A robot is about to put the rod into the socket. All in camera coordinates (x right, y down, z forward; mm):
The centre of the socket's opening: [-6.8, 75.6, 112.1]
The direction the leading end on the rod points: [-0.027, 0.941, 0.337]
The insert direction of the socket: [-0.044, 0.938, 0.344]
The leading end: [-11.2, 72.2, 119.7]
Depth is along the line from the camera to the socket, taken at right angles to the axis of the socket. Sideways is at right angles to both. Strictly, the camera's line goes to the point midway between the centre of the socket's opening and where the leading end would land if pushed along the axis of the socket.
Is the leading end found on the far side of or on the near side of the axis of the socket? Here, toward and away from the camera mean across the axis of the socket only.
far side

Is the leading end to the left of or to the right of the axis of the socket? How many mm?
4.0 mm left

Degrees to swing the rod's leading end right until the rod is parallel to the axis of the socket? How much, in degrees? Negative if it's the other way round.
-1

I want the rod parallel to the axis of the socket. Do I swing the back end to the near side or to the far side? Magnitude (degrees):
0°
